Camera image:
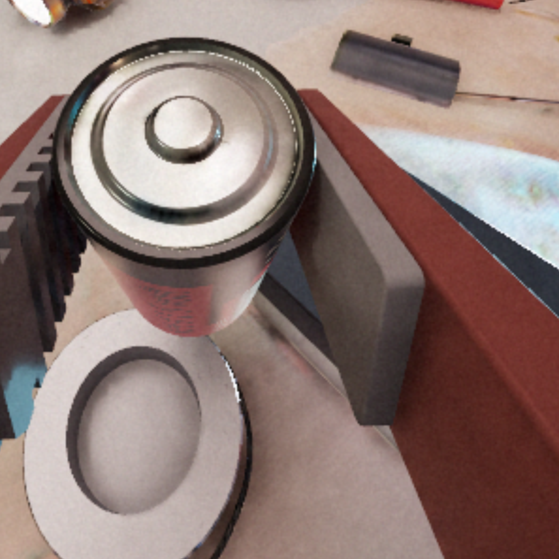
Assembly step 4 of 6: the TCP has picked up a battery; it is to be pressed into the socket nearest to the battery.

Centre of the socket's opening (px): (134, 420)
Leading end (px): (191, 259)
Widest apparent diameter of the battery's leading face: 142 px
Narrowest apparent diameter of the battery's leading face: 136 px
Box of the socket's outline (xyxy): [65, 346, 200, 514]
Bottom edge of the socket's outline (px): (126, 515)
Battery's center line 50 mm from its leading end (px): (185, 158)
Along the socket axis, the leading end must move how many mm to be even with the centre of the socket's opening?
Unclear when looking along the axis: probably 36 to 51 mm. A side view would settle it.
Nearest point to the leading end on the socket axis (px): (110, 386)
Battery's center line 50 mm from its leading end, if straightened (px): (185, 110)
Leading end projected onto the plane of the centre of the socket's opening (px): (193, 317)
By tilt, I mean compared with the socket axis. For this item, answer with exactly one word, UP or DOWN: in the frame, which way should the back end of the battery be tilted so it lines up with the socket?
UP
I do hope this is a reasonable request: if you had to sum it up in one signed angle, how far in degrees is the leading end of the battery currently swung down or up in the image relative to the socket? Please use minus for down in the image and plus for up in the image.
+10°
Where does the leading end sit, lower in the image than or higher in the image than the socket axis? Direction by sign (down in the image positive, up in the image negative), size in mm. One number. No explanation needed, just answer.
-25
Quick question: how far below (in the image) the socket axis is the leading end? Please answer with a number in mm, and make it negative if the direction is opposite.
-25
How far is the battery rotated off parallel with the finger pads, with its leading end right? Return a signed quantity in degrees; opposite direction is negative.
0
